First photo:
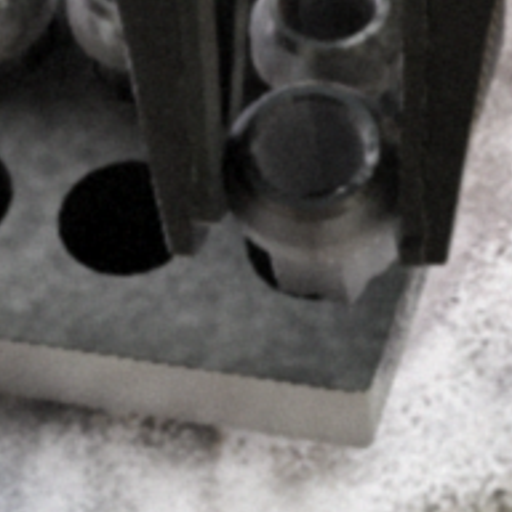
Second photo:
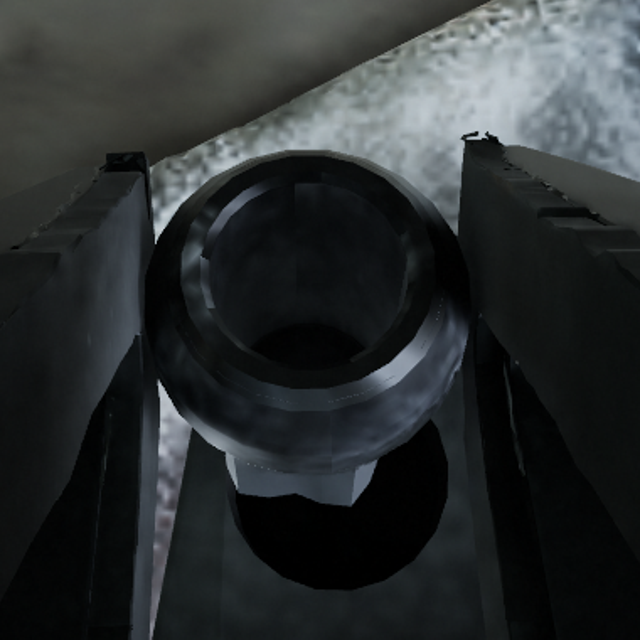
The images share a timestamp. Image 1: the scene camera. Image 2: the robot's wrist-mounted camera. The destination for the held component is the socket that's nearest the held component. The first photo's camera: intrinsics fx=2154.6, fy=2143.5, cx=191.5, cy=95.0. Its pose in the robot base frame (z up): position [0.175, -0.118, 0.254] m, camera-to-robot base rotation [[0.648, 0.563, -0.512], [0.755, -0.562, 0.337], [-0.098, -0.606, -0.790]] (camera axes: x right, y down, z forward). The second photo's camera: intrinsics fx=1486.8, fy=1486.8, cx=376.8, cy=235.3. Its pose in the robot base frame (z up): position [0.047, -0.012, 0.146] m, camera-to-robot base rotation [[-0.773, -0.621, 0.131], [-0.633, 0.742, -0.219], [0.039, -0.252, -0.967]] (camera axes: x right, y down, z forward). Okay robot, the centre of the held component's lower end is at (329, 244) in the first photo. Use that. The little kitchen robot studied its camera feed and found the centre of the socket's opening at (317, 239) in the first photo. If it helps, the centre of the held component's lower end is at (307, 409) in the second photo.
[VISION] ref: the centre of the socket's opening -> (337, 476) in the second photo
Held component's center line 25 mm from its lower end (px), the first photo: (312, 158)
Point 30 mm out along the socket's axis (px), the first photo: (303, 100)
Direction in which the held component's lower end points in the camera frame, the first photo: [0.13, 0.46, 0.88]
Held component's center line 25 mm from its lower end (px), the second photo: (308, 288)
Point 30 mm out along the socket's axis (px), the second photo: (343, 431)
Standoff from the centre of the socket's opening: 6.5 mm
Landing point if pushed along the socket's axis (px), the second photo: (307, 419)
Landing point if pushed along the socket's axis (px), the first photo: (331, 272)
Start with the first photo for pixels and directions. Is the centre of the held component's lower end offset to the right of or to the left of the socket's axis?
Right
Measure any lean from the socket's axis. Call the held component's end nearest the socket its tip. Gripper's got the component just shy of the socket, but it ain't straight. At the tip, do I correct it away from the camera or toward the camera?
Toward
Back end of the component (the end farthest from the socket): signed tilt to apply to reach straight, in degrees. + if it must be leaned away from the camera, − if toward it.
10°
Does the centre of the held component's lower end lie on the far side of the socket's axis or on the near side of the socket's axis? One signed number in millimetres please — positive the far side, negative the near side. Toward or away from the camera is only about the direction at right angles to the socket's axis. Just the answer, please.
-5.2
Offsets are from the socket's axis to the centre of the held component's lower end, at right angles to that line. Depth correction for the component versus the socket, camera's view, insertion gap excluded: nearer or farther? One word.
farther
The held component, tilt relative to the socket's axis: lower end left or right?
Right
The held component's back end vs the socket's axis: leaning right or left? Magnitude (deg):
Left, 3°
